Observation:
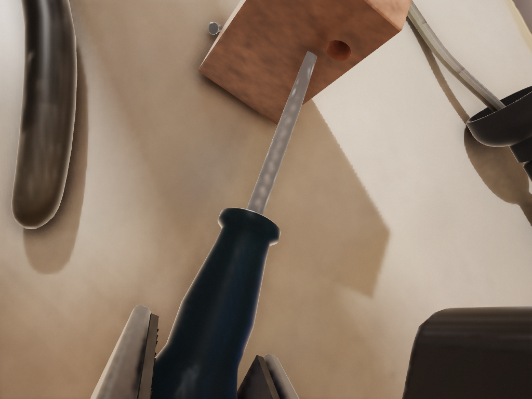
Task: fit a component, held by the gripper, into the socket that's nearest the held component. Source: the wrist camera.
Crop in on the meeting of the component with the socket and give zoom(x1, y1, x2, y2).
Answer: zoom(240, 20, 350, 130)
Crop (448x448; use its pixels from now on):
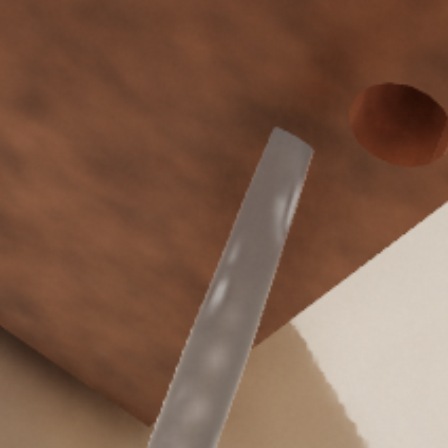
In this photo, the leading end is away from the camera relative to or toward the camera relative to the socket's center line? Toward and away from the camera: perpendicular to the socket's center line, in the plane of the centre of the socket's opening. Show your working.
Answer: Leading end at [294, 139], socket at [400, 126]
Gap along the axis ≈ 2.2 mm
Pushed straight in, it lands at [302, 121]
Its miss has a component of 34.5 px away from the camera
Scale that way ≈ 8.81 px/mm
Offset = 34.5 / 8.81 = 3.9 mm
So: away
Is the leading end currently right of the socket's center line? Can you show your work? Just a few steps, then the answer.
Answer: Leading end at [294, 139], socket at [400, 126]
Gap along the axis ≈ 2.2 mm
Pushed straight in, it lands at [302, 121]
Its miss has a component of 91.9 px left
Scale that way ≈ 11.8 px/mm
Offset = 91.9 / 11.8 = 7.8 mm
So: no
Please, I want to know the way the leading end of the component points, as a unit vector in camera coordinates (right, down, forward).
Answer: [0.31, -0.87, 0.39]
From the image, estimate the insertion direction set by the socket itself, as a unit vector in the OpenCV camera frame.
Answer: [0.36, -0.84, 0.40]
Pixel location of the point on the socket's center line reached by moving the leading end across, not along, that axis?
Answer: [392, 144]
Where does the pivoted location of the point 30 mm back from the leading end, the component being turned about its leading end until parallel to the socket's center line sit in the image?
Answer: [173, 408]
